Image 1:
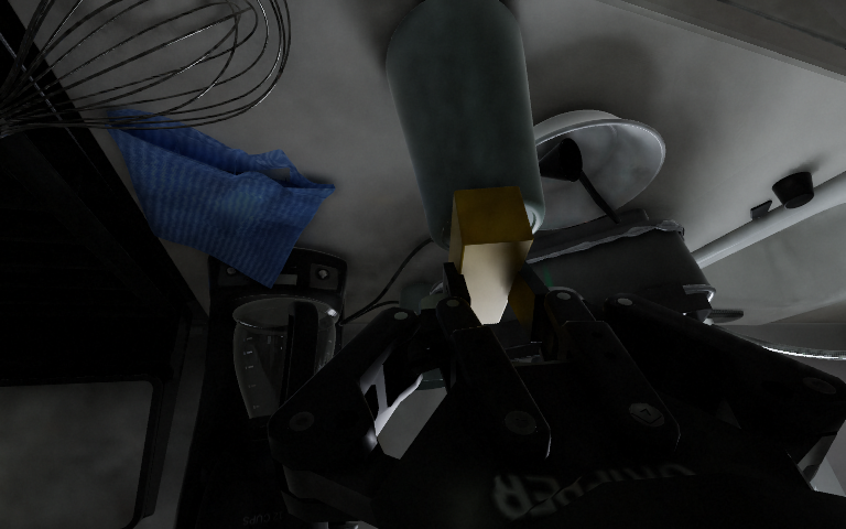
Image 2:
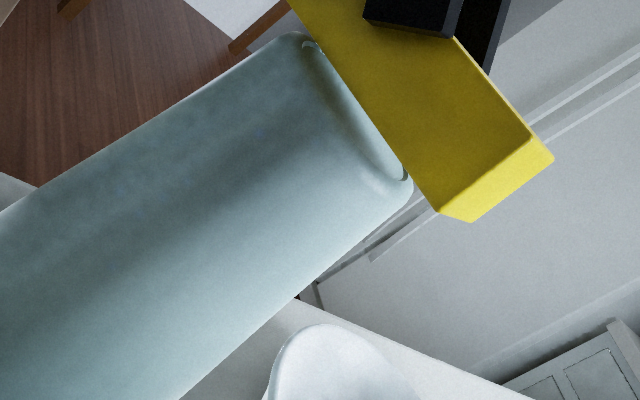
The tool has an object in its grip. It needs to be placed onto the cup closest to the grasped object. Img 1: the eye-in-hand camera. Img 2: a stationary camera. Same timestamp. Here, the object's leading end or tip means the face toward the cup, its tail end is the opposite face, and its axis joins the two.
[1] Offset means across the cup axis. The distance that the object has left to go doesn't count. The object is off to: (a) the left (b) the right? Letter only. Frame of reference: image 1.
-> a
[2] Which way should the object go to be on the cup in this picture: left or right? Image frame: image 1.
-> right
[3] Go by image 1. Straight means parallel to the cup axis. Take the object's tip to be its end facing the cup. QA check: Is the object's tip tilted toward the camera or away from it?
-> The tip is tilted 5° away from the camera.
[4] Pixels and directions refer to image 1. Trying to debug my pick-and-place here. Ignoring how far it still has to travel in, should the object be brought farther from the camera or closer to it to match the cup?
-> Closer
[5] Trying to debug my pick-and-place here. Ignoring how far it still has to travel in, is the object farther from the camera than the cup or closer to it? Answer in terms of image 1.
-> Farther
